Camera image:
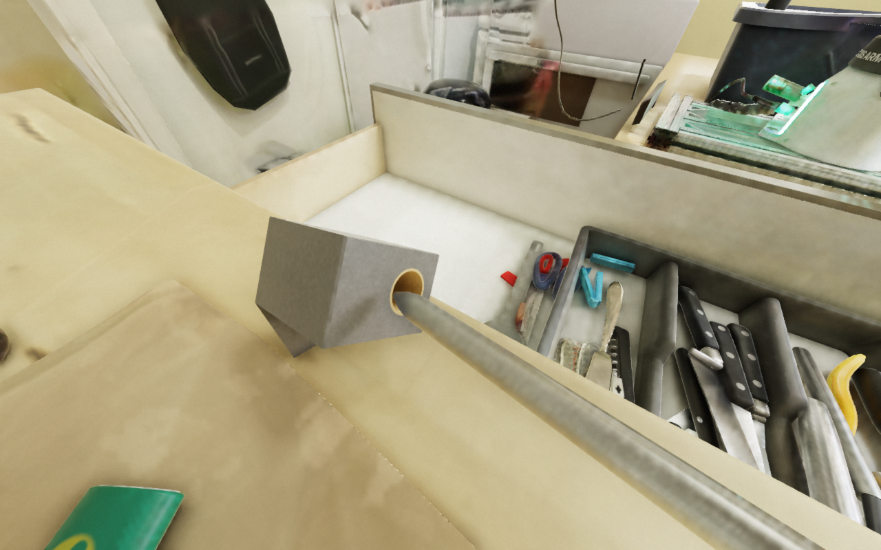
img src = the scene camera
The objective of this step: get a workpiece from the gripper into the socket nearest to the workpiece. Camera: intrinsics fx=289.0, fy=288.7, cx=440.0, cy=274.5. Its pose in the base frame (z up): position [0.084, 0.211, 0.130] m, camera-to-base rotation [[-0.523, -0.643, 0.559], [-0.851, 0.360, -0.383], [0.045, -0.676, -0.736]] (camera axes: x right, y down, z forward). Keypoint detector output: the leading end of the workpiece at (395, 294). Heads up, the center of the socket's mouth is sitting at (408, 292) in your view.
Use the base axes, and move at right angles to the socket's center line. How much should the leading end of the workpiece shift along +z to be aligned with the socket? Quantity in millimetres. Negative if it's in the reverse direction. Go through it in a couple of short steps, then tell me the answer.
Move toward the bottom of the picture ≈ -1.7 mm, along [-0.47, 0.67, -0.57]
Move to the far side ≈ 9.7 mm, along [0.00, -0.64, -0.77]
z: -1.7 × -0.57 + 9.7 × -0.77 = -6.5 mm
=> -6.5

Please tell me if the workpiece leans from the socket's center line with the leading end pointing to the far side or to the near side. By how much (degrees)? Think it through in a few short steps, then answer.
If it were straight, the workpiece would be seen about 48° from end-on
It's seen about 44° from end-on
Its tail end leans 48 - 44 = 4° to the near side, so its leading end points to the far side
=> far side, 4°

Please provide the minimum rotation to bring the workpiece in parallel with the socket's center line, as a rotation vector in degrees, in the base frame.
[2, 3, 9]

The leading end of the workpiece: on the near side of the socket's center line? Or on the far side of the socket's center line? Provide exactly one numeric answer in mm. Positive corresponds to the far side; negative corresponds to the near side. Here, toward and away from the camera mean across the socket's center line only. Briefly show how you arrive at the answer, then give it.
Leading end at (395, 294), socket at (408, 292)
Gap along the axis ≈ 4.7 mm
Pushed straight in, it lands at (382, 289)
Its miss has a component of 24.5 px to the near side
Scale that way ≈ 2.54 px/mm
Offset = 24.5 / 2.54 = 9.6 mm
=> -9.6

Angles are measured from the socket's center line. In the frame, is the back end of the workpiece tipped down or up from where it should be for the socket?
down

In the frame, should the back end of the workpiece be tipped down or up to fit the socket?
up

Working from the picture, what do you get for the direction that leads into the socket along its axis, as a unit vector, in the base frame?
[0.88, 0.36, -0.30]

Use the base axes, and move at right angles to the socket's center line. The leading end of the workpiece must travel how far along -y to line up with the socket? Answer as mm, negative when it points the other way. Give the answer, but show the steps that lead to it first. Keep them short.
Move toward the bottom of the picture ≈ -1.7 mm, along [-0.47, 0.67, -0.57]
Move to the far side ≈ 9.7 mm, along [0.00, -0.64, -0.77]
y: -1.7 × 0.67 + 9.7 × -0.64 = -7.3 mm
=> +7.3
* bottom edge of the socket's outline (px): (400, 312)
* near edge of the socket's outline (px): (394, 286)
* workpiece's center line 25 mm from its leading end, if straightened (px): (484, 329)
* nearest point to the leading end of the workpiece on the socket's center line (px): (420, 296)
